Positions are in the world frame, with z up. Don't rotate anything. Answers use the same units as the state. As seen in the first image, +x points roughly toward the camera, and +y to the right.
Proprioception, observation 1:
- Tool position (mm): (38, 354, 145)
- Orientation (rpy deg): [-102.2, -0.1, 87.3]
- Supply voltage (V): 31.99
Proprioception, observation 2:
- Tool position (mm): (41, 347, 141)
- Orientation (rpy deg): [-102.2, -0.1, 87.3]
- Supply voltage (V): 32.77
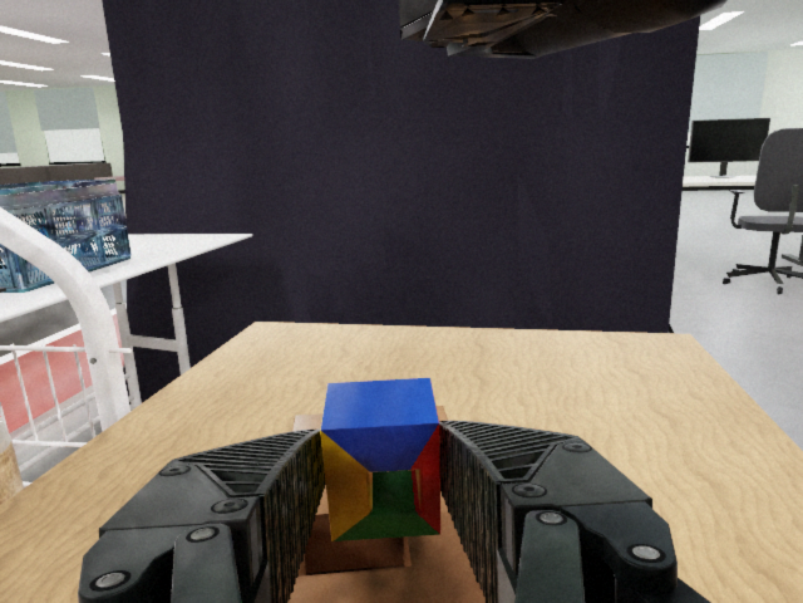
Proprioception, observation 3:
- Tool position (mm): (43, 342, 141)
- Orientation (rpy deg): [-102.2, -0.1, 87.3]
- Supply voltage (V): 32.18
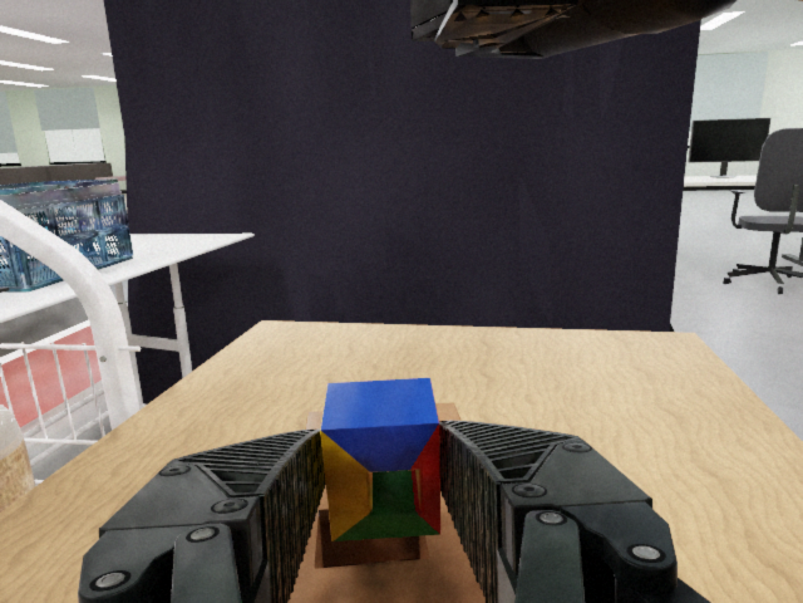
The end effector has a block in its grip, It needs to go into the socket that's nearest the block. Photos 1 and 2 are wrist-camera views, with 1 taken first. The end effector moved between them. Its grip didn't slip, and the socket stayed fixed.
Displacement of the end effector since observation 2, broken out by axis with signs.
(2, -5, 0)
